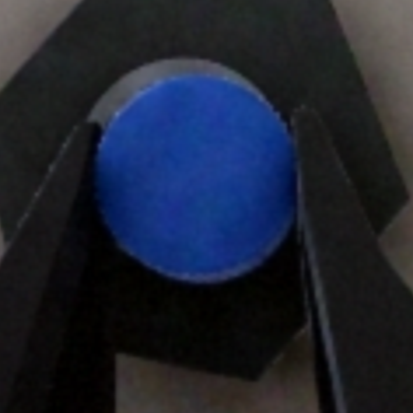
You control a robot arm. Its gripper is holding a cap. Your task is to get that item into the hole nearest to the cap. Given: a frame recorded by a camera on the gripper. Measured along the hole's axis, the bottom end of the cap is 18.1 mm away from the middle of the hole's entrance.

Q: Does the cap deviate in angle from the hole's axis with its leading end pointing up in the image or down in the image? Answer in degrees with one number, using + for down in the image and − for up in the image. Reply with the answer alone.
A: 1

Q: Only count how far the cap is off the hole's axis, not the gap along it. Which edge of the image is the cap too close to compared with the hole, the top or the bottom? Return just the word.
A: bottom

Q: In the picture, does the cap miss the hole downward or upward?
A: It misses downward in the picture.

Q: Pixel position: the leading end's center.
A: (202, 185)

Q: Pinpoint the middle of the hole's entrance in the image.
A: (178, 160)

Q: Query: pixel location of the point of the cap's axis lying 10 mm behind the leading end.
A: (195, 174)

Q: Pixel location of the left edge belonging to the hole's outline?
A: (95, 160)

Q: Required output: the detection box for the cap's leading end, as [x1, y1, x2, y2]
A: [107, 91, 299, 282]

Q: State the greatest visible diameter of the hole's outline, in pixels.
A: 171

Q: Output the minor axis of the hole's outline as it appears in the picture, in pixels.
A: 165

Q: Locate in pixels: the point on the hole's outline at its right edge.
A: (264, 159)

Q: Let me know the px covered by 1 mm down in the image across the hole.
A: 5.6

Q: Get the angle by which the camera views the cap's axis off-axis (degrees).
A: 10

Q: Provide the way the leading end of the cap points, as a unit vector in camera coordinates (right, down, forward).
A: [0.01, 0.29, 0.96]

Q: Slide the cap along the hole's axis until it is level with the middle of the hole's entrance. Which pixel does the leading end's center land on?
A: (218, 200)
